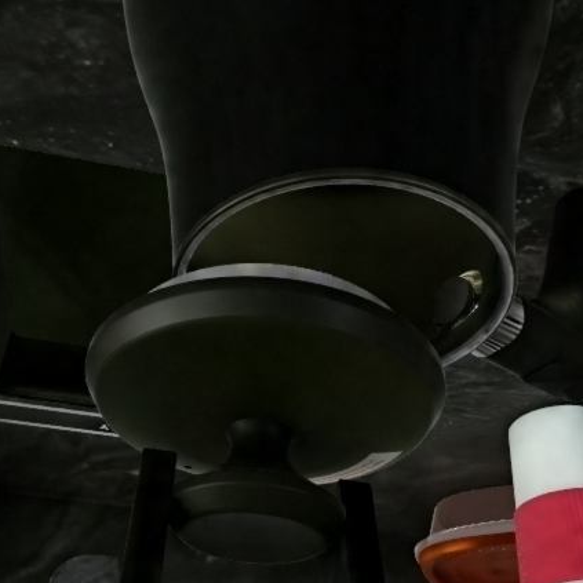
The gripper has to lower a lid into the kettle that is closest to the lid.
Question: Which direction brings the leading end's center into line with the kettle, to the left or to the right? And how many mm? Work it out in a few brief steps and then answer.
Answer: Leading end at [266, 355], kettle at [341, 302]
Gap along the axis ≈ 11.0 mm
Pushed straight in, it lands at [268, 318]
Its miss has a component of 72.2 px to the left
Scale that way ≈ 4.09 px/mm
Offset = 72.2 / 4.09 = 17.7 mm
Final answer: 17.7 mm right

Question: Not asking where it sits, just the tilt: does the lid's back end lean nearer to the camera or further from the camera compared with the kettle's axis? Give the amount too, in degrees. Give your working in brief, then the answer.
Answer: Leading end at [266, 355]
30 mm back along its center line: [257, 471]
If it were straight, that would be at [261, 470]
The difference has a component of 0.7 px further from the camera
At about 2.03 px/mm, that's 0.7 / 2.03 = 0.3 mm
Its back end leans asin(0.3 / 30) = 1° that way, so its leading end points nearer to the camera
Final answer: 1° further

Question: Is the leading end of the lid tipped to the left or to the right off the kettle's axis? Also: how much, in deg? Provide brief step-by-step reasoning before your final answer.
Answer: Leading end at [266, 355]
30 mm back along its center line: [257, 471]
If it were straight, that would be at [261, 470]
The difference has a component of 3.5 px to the left
At about 4.63 px/mm, that's 3.5 / 4.63 = 0.8 mm
Its back end leans asin(0.8 / 30) = 2° that way, so its leading end points to the right
Final answer: 2° right

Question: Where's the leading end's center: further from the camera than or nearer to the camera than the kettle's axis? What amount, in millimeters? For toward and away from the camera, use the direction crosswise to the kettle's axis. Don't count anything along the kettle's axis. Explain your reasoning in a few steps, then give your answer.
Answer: Leading end at [266, 355], kettle at [341, 302]
Gap along the axis ≈ 11.0 mm
Pushed straight in, it lands at [268, 318]
Its miss has a component of 17.1 px further from the camera
Scale that way ≈ 2.48 px/mm
Offset = 17.1 / 2.48 = 6.9 mm
Final answer: 6.9 mm further

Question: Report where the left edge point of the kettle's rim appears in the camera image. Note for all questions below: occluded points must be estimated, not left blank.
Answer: [183, 300]

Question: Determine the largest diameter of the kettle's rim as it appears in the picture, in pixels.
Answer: 323

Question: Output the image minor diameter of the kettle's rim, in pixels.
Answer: 200

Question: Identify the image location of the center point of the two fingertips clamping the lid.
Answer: [250, 490]

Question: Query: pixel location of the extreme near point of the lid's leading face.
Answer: [261, 261]

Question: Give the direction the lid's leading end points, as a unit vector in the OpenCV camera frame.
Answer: [0.07, -0.80, 0.60]

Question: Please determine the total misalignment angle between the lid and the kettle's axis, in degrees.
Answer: 2
